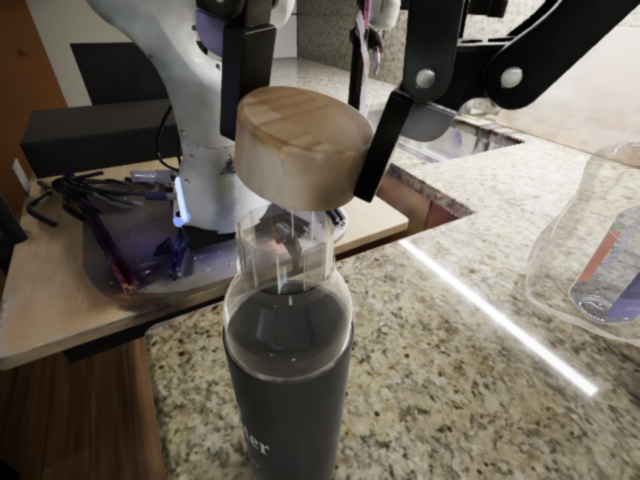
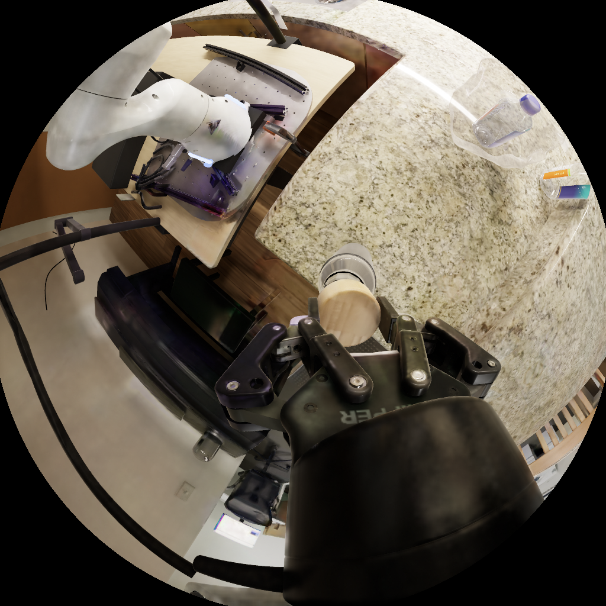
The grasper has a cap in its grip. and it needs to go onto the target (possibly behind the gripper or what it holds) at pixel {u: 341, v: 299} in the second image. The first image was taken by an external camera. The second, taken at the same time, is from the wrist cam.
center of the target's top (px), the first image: (285, 225)
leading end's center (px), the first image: (298, 171)
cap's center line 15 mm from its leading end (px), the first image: (306, 136)
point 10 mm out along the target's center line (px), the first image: (284, 205)
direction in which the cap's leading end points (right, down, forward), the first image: [-0.24, 0.69, 0.68]
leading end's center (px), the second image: (344, 307)
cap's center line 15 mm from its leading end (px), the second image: (348, 315)
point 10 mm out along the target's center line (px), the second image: (340, 302)
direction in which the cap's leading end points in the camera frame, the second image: [0.02, -0.41, 0.91]
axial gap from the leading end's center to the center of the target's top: 25.6 mm
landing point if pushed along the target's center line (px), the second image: (347, 297)
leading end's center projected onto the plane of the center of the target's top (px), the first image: (298, 225)
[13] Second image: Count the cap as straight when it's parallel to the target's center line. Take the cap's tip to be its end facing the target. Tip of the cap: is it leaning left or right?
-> Left.
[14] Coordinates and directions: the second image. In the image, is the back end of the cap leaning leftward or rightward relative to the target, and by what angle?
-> Rightward, 15°
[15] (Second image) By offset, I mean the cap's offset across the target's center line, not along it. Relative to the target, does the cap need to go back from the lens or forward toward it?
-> Back from the lens, 3.5 mm.
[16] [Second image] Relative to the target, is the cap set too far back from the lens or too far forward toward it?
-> Too far forward toward the lens, 3.5 mm.
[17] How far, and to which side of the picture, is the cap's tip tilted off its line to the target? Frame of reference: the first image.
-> 11° to the left
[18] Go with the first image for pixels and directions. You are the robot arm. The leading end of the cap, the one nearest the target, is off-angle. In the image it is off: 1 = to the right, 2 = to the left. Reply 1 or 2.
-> 2
